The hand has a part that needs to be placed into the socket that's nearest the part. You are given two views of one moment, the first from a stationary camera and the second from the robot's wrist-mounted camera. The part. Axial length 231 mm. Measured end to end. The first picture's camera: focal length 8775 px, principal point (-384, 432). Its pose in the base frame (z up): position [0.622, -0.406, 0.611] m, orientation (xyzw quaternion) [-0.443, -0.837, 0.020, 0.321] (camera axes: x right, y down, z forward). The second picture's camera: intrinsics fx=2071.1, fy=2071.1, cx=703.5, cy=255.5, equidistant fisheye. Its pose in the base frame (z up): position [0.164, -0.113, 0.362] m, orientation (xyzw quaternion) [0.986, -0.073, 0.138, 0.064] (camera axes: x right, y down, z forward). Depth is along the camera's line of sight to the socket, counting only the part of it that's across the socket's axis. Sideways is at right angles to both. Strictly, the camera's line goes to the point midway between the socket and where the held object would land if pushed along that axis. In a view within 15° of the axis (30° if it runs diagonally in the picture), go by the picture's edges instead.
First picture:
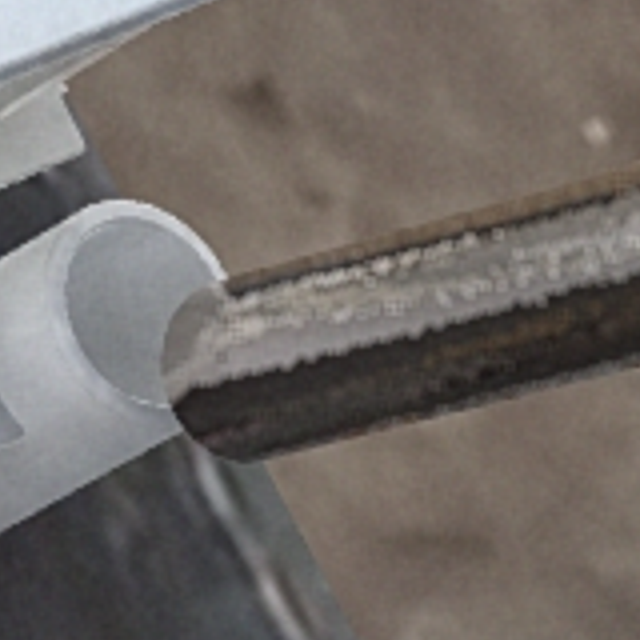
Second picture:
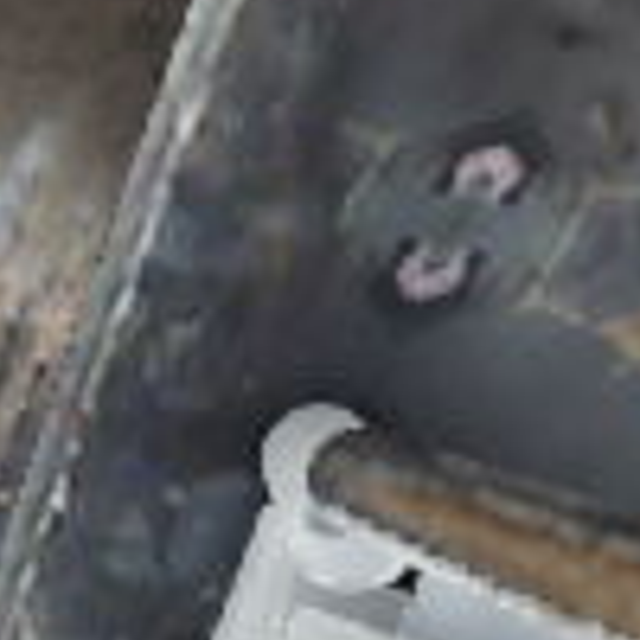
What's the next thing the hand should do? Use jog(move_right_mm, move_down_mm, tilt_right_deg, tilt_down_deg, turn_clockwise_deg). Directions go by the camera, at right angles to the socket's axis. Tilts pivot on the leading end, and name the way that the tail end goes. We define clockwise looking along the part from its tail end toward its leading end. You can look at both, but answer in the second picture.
jog(-0.2, 8.6, -10, 5, 0)
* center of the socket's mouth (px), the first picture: (147, 311)
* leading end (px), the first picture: (239, 370)
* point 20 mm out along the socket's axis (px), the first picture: (285, 231)
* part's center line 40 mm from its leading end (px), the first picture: (511, 298)
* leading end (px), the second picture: (355, 479)
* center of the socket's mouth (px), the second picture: (354, 529)
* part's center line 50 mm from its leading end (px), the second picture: (466, 523)
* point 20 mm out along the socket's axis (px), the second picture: (370, 561)
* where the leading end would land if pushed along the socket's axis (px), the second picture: (353, 474)
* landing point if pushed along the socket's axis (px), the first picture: (216, 383)
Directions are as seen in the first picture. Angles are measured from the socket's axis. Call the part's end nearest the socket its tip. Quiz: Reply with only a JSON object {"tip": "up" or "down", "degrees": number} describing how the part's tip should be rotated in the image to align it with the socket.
{"tip": "down", "degrees": 8}
